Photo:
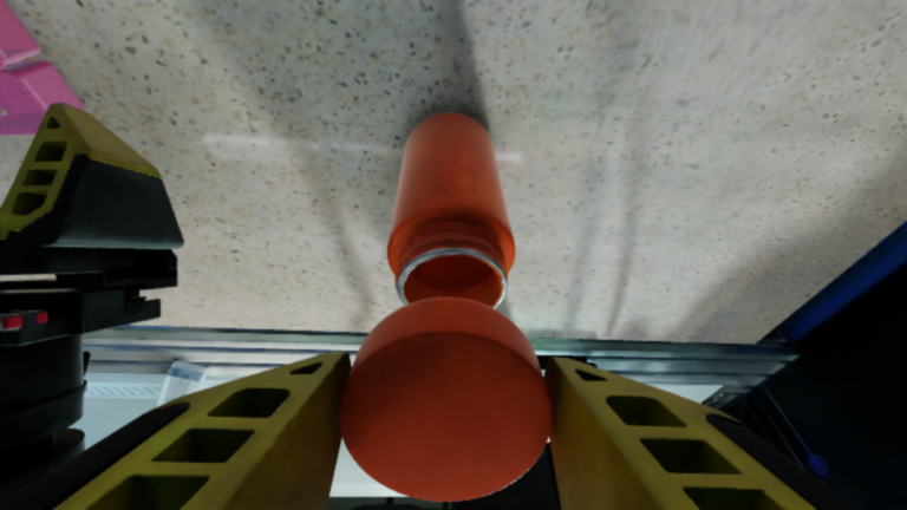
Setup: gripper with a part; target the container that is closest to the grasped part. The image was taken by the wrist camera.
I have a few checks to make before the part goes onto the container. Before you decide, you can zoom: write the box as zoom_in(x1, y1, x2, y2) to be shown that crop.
zoom_in(290, 110, 650, 470)
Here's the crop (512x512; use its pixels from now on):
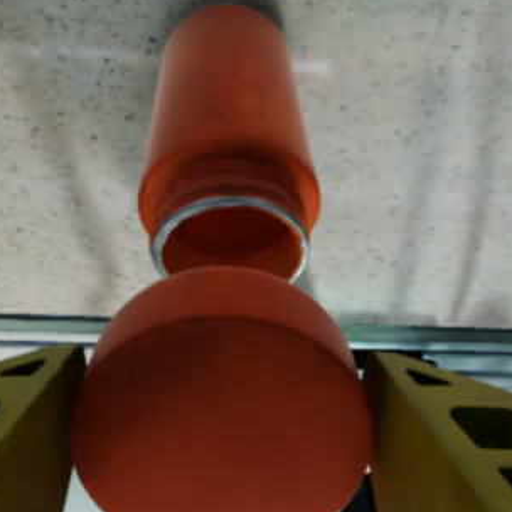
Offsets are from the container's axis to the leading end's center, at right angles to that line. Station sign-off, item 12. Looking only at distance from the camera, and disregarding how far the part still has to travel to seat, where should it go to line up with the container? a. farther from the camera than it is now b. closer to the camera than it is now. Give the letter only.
a
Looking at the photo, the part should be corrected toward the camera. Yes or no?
No
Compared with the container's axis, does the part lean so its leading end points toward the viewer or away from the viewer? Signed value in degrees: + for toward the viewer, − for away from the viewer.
-25
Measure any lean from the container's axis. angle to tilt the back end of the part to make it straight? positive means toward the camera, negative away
-25°
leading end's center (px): (222, 378)
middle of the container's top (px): (230, 257)
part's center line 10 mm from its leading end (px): (222, 414)
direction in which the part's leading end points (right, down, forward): [-0.01, -0.32, 0.95]
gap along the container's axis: 36.4 mm
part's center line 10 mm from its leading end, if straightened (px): (222, 429)
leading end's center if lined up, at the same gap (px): (233, 391)
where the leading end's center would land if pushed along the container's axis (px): (222, 243)
